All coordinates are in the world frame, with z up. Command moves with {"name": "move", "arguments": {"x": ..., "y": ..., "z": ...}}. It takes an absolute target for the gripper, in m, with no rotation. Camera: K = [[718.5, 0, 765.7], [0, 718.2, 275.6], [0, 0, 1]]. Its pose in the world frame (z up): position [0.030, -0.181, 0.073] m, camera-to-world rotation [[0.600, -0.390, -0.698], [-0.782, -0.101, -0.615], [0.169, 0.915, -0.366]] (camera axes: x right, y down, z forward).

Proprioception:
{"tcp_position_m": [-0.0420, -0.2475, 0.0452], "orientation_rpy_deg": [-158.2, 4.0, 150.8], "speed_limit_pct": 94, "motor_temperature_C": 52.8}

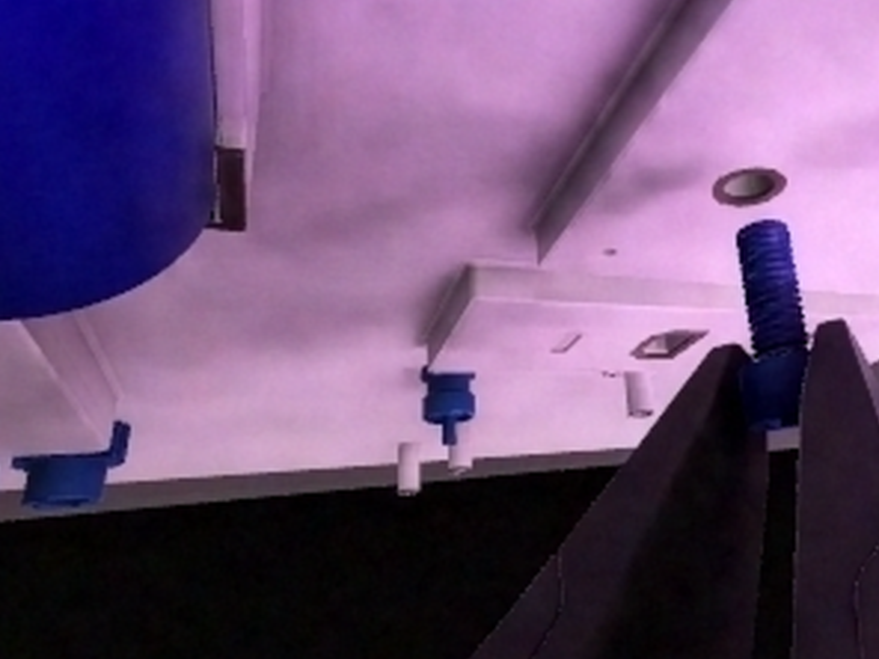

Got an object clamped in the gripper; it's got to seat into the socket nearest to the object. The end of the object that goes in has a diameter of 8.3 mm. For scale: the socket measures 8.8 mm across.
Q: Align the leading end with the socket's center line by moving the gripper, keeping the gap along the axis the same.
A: {"name": "move", "arguments": {"x": -0.0495, "y": -0.2532, "z": 0.0452}}
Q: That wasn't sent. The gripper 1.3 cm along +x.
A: {"name": "move", "arguments": {"x": -0.0290, "y": -0.2475, "z": 0.0452}}
